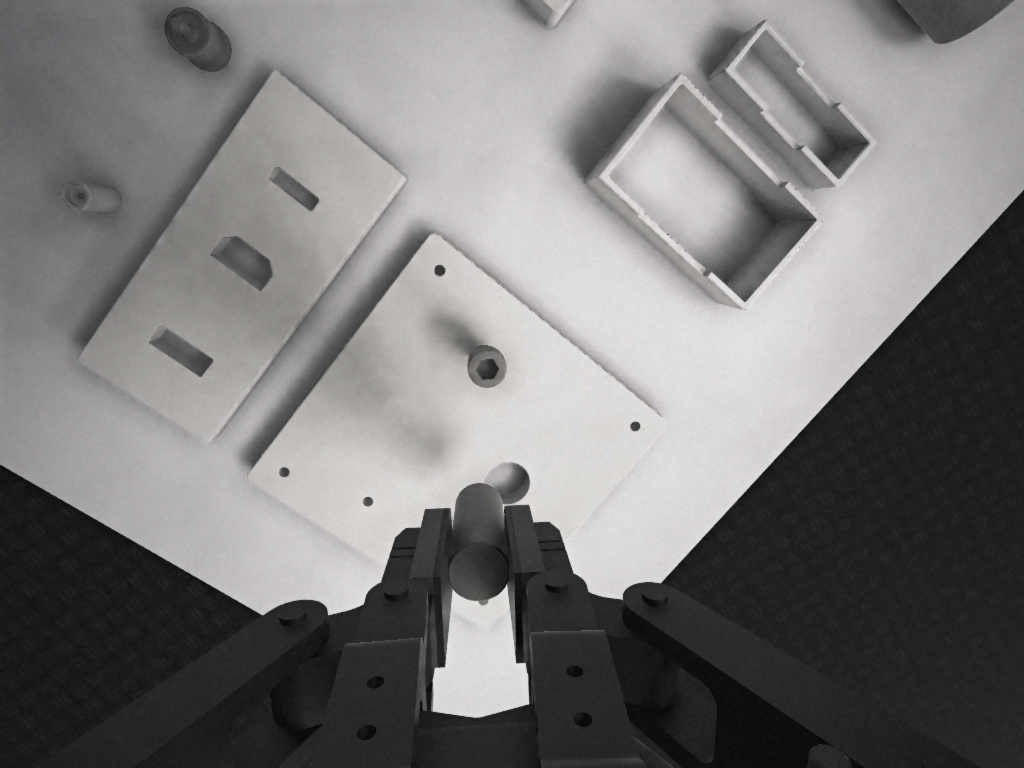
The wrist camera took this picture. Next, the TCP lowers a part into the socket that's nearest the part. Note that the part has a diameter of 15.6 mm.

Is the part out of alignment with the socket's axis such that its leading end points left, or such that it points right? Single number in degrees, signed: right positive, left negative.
1
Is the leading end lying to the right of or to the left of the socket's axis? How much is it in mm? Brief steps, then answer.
Leading end at (479,505), socket at (507,483)
Gap along the axis ≈ 21.6 mm
Pushed straight in, it lands at (476,478)
Its miss has a component of 29.3 px left
Scale that way ≈ 2.72 px/mm
Offset = 29.3 / 2.72 = 10.8 mm
Answer: Left, 10.8 mm
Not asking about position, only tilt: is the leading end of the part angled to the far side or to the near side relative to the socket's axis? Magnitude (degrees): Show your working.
Leading end at (479,505)
30 mm back along its center line: (478,541)
If it were straight, that would be at (483,553)
The difference has a component of 12.2 px to the near side
At about 3.2 px/mm, that's 12.2 / 3.2 = 3.8 mm
Its back end leans asin(3.8 / 30) = 7° that way, so its leading end points to the far side
Answer: Far side, 7°
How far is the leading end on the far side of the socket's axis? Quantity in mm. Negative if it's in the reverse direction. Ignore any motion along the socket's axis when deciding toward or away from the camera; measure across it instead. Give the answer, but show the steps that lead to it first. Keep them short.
Leading end at (479,505), socket at (507,483)
Gap along the axis ≈ 21.6 mm
Pushed straight in, it lands at (476,478)
Its miss has a component of 9.5 px to the near side
Scale that way ≈ 2.51 px/mm
Offset = 9.5 / 2.51 = 3.8 mm
Answer: -3.8
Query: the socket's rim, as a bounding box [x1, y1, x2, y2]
[484, 462, 529, 504]
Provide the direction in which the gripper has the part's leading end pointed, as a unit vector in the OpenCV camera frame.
[-0.06, -0.13, 0.99]
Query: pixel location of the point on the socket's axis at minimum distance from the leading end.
(512,510)
